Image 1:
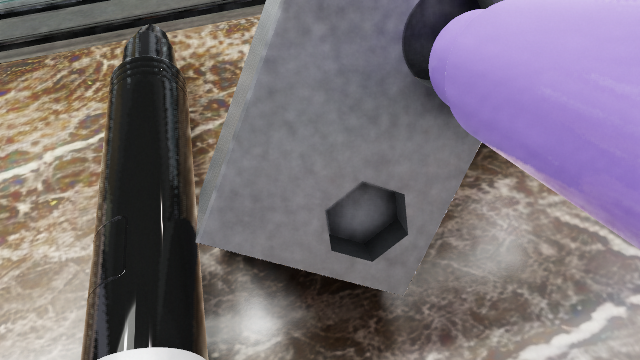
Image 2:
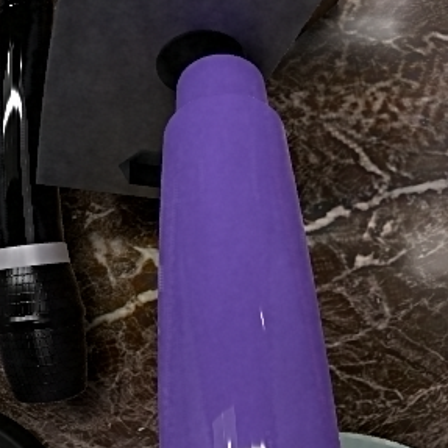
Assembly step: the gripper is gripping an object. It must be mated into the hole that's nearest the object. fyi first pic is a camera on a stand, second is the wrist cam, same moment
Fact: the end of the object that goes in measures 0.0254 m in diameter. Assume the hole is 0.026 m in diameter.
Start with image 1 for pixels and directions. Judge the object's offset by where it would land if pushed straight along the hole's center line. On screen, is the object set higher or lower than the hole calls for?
lower
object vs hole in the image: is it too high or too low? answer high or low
low
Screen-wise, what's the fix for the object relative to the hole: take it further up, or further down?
Take it further up on the screen.
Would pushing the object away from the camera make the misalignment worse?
Yes
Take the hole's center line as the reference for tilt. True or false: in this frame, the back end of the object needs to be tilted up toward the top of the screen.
False
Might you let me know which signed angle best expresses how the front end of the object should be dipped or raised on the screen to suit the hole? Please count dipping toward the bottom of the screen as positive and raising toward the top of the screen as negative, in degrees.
-3°
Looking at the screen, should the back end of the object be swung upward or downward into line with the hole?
downward
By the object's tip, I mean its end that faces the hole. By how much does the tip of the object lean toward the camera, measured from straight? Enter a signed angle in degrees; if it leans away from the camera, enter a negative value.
-3°
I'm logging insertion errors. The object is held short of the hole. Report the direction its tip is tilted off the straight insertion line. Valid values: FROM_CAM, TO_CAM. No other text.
FROM_CAM
